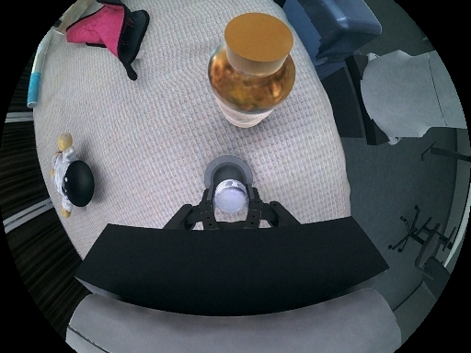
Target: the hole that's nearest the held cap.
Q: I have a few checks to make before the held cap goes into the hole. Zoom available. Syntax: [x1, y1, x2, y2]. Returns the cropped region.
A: [170, 150, 270, 250]
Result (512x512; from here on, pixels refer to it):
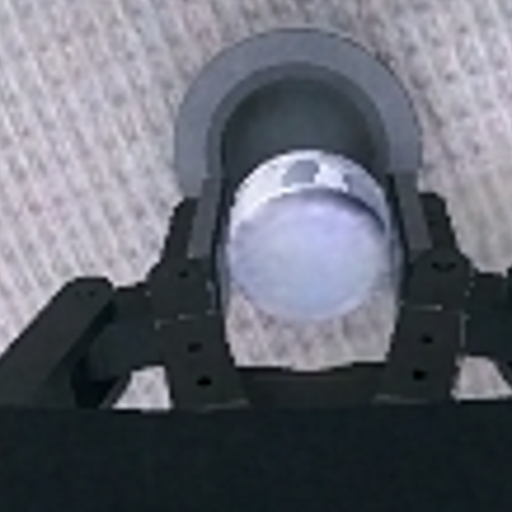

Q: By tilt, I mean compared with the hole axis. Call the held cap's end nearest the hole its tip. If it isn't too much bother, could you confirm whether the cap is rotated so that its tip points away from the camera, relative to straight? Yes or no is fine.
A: No

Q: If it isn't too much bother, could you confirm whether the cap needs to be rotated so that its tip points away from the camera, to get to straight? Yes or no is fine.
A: Yes

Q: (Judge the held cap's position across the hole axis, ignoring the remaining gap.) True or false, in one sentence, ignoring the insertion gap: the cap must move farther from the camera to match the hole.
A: False, it must not move farther from the camera.

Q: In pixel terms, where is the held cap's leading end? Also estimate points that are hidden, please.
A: x=310, y=221

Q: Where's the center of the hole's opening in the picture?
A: x=296, y=154

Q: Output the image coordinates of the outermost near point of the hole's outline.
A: x=301, y=77

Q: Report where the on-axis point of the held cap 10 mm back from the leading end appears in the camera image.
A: x=310, y=243

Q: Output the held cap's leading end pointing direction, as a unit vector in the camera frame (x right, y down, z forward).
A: [-0.01, -0.43, 0.90]

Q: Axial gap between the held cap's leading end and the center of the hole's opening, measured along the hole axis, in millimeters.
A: Can't tell exactly when looking along the axis: about 2 to 26 mm. A side view would settle it.

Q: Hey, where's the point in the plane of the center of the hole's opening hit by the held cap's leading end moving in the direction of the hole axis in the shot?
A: x=311, y=199

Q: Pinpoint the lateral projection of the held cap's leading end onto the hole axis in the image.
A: x=294, y=172
